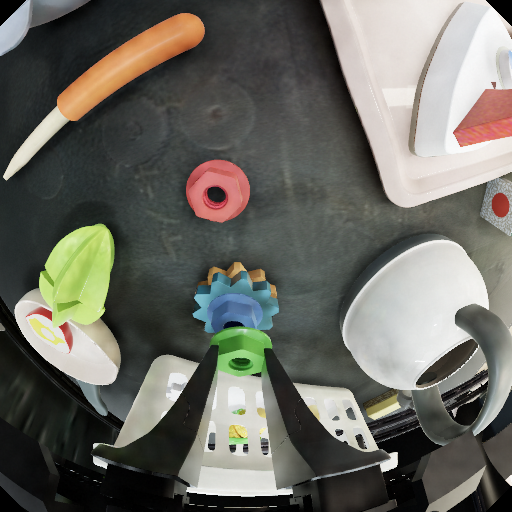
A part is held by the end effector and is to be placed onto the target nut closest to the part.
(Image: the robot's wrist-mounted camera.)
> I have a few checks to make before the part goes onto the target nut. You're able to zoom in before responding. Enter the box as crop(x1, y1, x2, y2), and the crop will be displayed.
crop(190, 290, 290, 390)
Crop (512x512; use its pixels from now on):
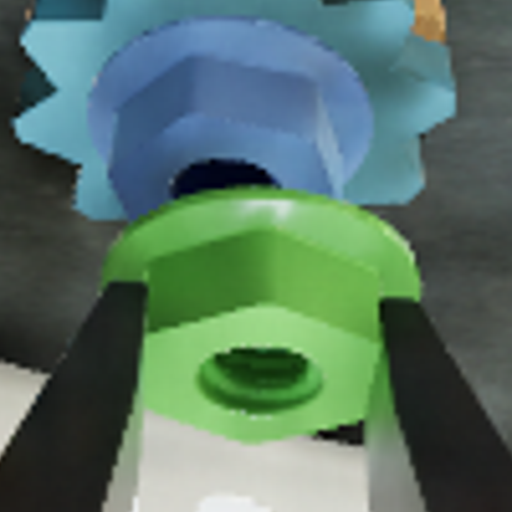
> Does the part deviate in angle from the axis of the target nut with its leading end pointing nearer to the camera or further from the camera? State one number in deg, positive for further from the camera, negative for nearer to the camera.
-0.1
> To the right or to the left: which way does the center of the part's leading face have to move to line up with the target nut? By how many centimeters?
0.41 cm left
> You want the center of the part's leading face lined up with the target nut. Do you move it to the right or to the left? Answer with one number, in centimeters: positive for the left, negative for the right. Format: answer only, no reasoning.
0.41
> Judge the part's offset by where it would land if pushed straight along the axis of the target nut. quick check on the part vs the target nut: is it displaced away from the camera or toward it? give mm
away from the camera, 2.7 mm
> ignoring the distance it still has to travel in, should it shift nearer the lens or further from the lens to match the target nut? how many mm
nearer the lens, 2.7 mm
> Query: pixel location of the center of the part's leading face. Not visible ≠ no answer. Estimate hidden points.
(260, 287)
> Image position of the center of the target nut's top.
(226, 197)
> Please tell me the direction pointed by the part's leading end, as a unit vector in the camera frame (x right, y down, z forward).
[-0.04, -0.52, 0.85]
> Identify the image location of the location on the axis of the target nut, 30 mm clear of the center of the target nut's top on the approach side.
(215, 428)
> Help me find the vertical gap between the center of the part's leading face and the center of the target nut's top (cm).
1.04
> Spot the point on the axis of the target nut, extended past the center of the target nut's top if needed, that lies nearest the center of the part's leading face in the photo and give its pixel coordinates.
(222, 270)
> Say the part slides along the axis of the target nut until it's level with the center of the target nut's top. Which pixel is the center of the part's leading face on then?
(261, 215)
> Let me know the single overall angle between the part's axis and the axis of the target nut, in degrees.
0.5
